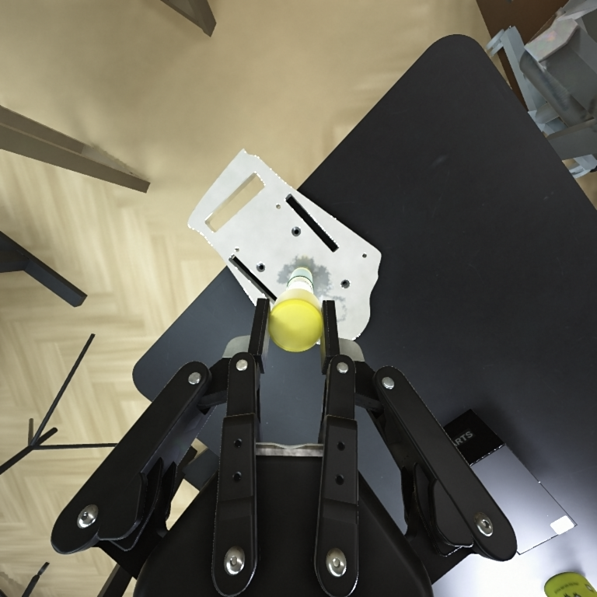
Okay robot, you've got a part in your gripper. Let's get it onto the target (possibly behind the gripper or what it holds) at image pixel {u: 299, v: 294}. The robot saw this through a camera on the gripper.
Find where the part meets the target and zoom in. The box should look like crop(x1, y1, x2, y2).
crop(240, 250, 340, 350)
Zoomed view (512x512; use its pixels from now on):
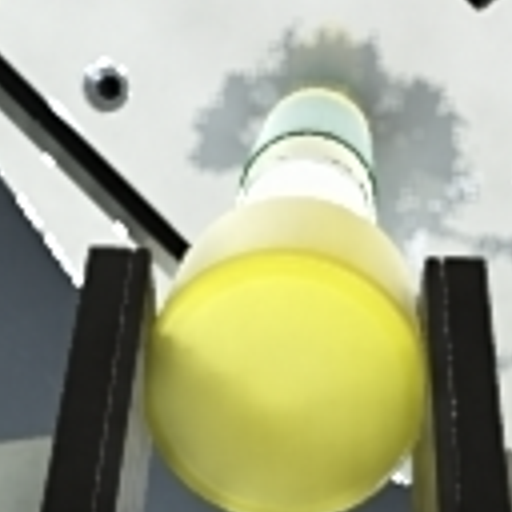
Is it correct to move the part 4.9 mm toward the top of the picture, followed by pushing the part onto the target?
No. That move goes the wrong way. Move the part 4.9 mm toward the bottom of the picture. Then guide it straight on.
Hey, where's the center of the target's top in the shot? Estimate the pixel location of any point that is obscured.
(303, 225)
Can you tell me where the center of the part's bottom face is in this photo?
(293, 313)
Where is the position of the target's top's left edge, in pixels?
(238, 224)
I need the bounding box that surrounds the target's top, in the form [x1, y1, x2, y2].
[239, 161, 368, 287]
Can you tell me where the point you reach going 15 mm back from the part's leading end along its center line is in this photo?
(288, 350)
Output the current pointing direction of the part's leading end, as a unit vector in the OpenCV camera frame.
[0.03, -0.24, 0.97]
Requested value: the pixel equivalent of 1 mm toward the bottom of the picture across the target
5.2
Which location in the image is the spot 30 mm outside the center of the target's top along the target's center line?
(298, 263)
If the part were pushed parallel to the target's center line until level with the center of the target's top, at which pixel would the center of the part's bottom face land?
(308, 199)
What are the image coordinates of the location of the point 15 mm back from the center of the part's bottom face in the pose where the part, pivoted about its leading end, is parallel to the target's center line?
(289, 349)
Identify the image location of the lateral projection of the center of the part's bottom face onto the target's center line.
(286, 349)
